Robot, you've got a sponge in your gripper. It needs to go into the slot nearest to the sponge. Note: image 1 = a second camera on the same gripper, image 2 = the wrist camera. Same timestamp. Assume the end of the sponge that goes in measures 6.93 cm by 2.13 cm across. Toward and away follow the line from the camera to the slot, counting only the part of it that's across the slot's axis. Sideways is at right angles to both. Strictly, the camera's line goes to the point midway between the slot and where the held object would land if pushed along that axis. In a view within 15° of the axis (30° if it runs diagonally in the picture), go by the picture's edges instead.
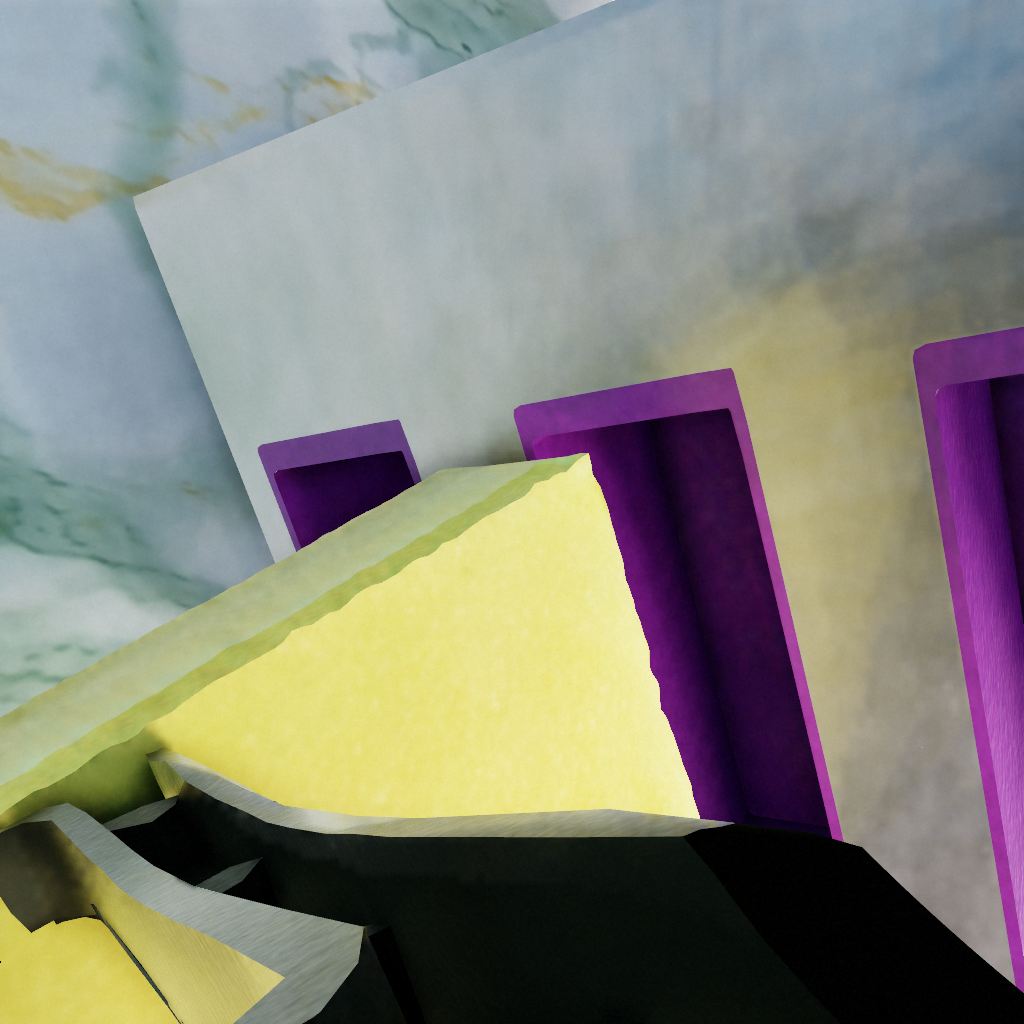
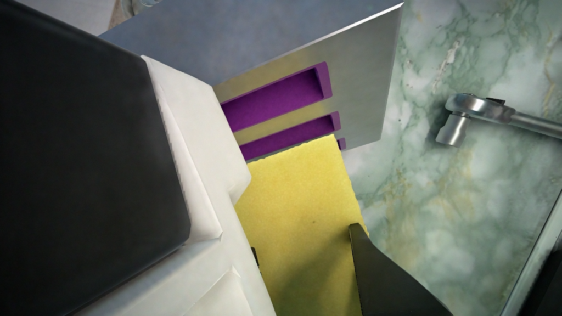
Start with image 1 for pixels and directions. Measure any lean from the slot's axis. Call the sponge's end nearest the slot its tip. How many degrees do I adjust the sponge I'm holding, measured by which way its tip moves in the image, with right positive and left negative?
-8°
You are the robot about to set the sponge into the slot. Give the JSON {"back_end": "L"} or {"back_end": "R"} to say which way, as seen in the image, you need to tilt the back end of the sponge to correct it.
{"back_end": "R"}
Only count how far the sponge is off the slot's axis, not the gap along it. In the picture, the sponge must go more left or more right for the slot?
More right
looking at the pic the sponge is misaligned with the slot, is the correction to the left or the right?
to the right
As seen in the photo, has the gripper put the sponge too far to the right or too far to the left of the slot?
It has put it too far to the left.
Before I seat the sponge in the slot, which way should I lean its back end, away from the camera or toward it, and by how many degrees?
Toward the camera, by 8 degrees.
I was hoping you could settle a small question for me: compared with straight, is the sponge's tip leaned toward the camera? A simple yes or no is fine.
Yes
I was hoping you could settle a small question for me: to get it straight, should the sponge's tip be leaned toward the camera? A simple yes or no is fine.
No
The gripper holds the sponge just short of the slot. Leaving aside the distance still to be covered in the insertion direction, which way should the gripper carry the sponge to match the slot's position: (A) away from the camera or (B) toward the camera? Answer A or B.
B
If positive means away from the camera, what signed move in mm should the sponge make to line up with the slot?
-6 mm
